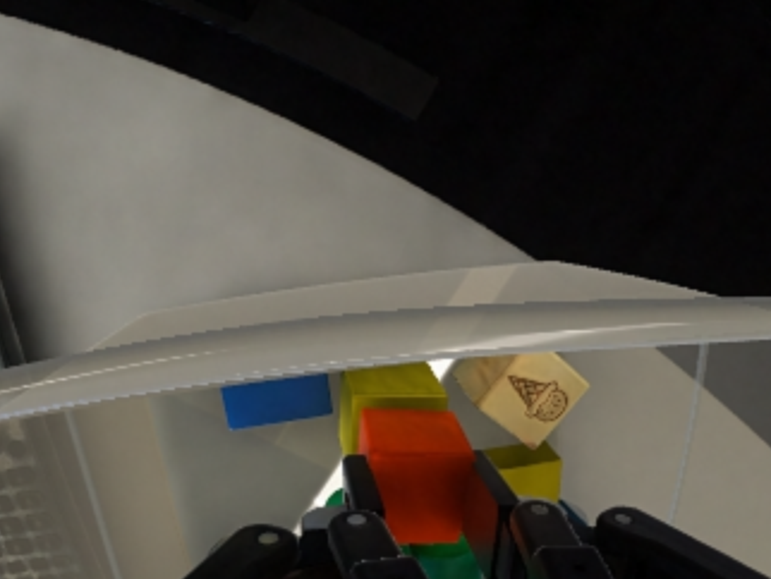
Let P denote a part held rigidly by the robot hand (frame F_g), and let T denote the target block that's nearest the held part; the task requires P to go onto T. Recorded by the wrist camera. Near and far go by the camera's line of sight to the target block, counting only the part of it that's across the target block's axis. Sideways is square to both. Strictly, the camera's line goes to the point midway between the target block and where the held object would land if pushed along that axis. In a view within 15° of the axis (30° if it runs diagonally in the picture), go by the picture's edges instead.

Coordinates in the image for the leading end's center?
(402, 451)
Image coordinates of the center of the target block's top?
(398, 439)
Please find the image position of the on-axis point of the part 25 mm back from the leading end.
(419, 495)
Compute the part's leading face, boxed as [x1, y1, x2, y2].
[353, 406, 454, 492]
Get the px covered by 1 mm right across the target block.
3.2
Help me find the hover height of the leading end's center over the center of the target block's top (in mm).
4.2 mm
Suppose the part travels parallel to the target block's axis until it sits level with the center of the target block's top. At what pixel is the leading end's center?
(400, 445)
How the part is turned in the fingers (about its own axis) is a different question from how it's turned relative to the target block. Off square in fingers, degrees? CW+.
+3°
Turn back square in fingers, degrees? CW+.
-3°
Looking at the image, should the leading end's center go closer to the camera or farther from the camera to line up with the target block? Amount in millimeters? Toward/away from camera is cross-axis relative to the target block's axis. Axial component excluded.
closer, 2.2 mm
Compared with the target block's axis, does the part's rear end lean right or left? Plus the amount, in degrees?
left, 1°
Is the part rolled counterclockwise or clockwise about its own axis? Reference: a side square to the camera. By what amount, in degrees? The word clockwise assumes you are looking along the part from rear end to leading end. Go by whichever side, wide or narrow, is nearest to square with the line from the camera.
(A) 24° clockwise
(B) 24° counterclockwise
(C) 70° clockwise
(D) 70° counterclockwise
A
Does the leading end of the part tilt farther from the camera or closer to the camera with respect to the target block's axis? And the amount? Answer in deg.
0°
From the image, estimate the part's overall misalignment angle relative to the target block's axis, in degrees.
1°
